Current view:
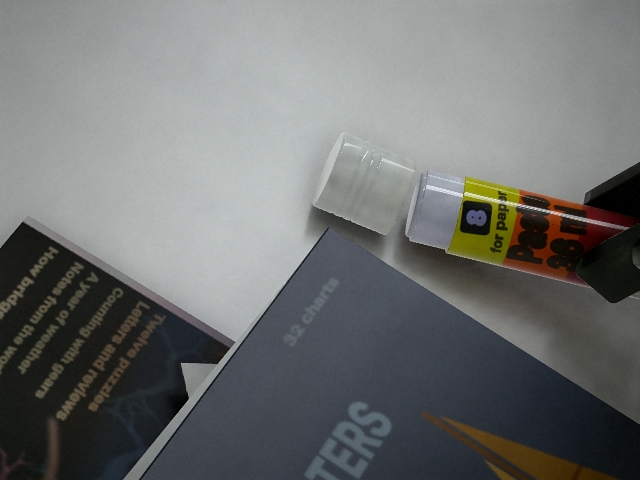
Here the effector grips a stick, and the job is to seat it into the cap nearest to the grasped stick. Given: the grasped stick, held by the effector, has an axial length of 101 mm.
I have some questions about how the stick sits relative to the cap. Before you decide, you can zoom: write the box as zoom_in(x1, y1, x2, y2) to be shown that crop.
zoom_in(340, 20, 640, 320)
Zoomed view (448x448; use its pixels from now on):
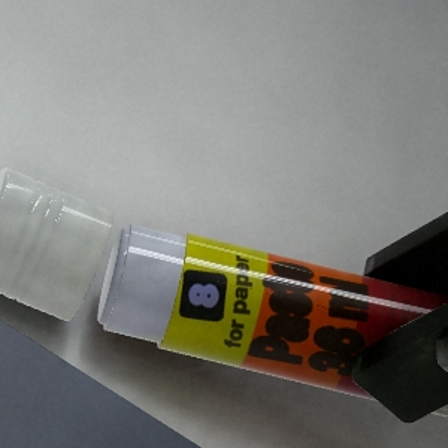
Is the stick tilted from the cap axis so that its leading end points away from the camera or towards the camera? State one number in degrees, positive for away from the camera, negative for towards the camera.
4
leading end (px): [109, 274]
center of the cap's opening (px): [89, 266]
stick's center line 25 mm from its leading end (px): [207, 298]
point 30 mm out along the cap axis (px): [200, 313]
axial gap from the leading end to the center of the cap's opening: 5.3 mm
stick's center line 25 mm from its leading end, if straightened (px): [201, 313]
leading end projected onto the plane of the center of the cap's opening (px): [89, 266]
